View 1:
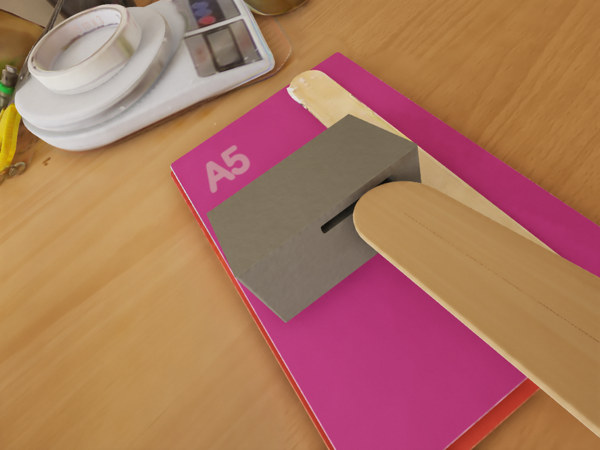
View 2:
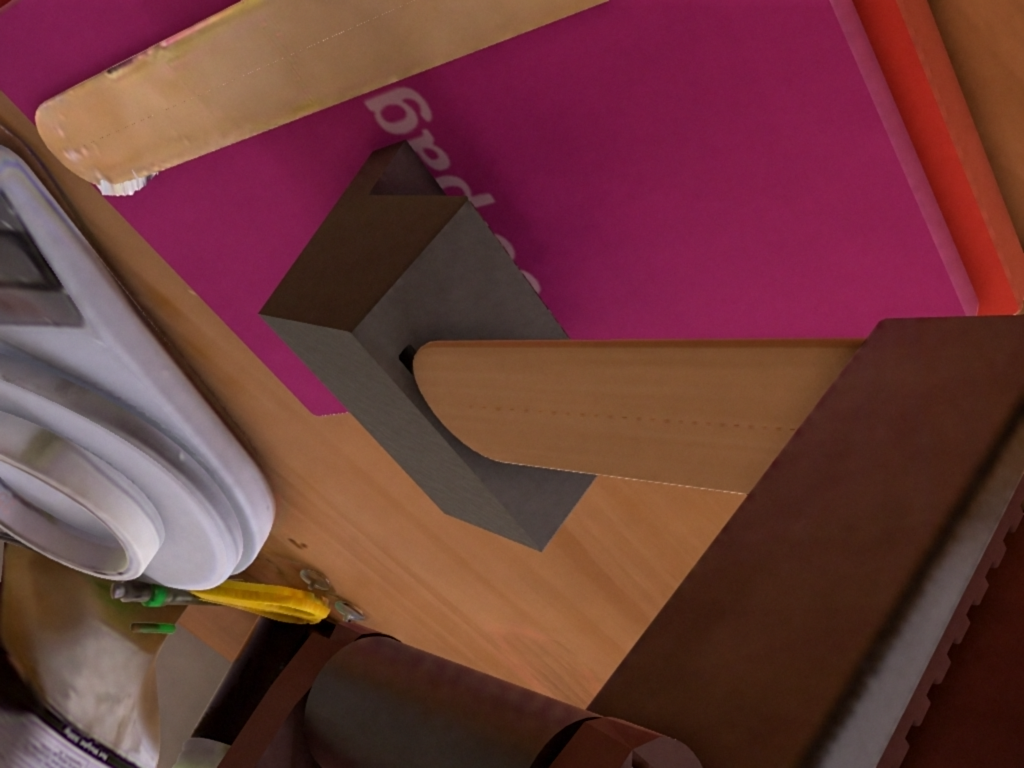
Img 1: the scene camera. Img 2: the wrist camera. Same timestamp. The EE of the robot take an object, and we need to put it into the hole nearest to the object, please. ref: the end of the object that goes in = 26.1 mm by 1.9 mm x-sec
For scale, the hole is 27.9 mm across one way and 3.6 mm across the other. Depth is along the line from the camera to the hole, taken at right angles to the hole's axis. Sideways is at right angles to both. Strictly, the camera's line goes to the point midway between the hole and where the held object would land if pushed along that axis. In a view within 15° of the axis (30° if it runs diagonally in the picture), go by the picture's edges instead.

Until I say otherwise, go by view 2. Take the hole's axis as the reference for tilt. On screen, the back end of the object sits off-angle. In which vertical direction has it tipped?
Up

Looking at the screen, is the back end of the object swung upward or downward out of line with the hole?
upward

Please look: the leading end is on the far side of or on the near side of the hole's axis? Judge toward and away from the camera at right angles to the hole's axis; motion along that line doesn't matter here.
Near side

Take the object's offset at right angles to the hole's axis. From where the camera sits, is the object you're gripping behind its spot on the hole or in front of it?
In front

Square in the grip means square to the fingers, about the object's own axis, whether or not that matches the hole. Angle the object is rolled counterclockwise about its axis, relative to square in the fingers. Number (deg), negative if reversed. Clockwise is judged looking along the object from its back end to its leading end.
-5

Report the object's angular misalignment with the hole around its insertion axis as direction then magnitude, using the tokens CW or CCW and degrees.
CW 10

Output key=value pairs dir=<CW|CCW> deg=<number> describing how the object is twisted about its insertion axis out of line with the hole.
dir=CW deg=10

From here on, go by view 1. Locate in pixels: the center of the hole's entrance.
[358, 203]

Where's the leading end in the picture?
[369, 192]

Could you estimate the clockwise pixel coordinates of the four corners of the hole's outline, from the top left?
[319, 227], [393, 173], [395, 181], [323, 234]

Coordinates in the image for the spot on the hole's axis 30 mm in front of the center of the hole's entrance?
[437, 266]

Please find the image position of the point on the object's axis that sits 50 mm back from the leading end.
[560, 321]

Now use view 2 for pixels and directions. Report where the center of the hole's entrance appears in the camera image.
[446, 400]

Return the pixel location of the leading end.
[429, 399]

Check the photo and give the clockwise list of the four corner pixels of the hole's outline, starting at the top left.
[409, 342], [491, 440], [480, 454], [396, 357]

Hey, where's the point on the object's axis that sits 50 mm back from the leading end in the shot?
[624, 415]

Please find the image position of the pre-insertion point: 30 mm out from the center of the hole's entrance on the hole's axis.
[550, 427]

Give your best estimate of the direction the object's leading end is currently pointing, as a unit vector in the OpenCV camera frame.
[-0.63, -0.03, 0.77]

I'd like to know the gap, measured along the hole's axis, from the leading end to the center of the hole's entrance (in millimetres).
1 mm

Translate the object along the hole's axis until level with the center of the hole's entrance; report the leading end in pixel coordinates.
[424, 398]

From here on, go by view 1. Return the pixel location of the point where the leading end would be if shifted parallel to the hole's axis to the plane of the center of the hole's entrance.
[366, 190]
